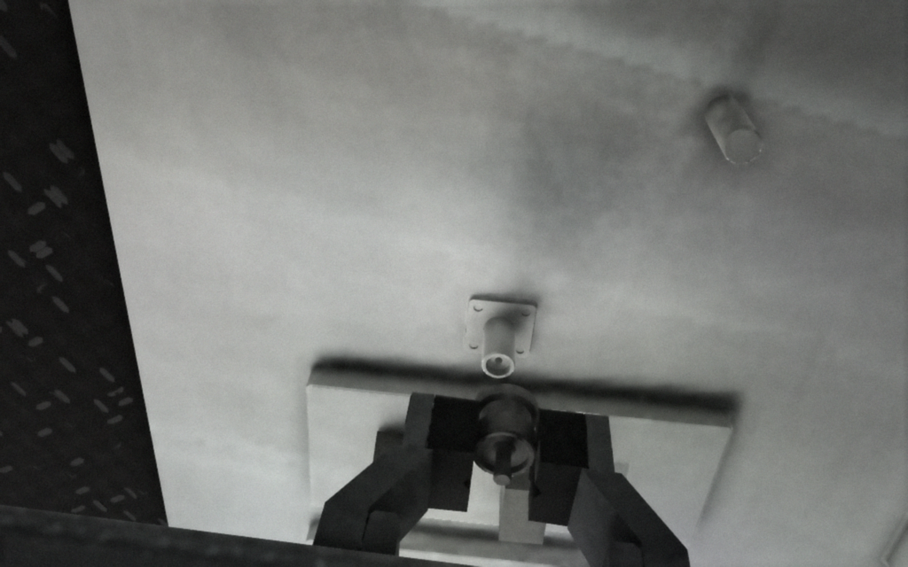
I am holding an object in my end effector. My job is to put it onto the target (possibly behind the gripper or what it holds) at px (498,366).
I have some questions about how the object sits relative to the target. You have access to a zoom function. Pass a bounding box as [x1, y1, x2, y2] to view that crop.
[430, 320, 650, 540]
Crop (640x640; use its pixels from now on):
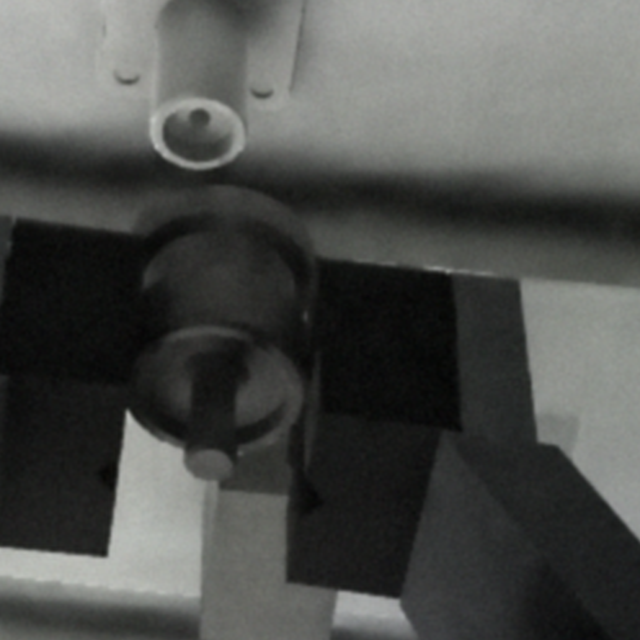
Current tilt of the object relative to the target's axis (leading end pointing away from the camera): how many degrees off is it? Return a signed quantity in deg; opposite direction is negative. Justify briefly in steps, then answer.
If it were straight, the object would be seen about 42° from end-on
It's seen about 42° from end-on
Its back end leans 42 - 42 = 0°
So: 0
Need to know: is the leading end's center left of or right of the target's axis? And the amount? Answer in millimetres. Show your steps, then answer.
Leading end at (220, 254), target at (198, 134)
Gap along the axis ≈ 17.8 mm
Pushed straight on, it lands at (223, 110)
Its miss has a component of 24.4 px right
Scale that way ≈ 11.89 px/mm
Offset = 24.4 / 11.89 = 2.1 mm
So: right, 2.1 mm
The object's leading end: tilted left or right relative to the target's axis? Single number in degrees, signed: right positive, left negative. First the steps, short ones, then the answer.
Leading end at (220, 254)
20 mm back along its center line: (211, 444)
If it were straight, that would be at (217, 447)
The difference has a component of 6.0 px left
At about 14.29 px/mm, that's 6.0 / 14.29 = 0.4 mm
Its back end leans asin(0.4 / 20) = 1° that way, so its leading end points right
So: 1
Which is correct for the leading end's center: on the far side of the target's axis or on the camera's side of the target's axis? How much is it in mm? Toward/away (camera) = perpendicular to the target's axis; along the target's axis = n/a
camera's side, 2.6 mm
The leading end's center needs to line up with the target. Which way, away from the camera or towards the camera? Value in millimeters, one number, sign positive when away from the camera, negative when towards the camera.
2.6
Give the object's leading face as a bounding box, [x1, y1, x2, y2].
[125, 181, 316, 324]
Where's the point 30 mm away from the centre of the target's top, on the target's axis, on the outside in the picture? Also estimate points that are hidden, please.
(189, 392)
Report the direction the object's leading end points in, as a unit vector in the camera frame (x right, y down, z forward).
[0.09, -0.54, 0.84]
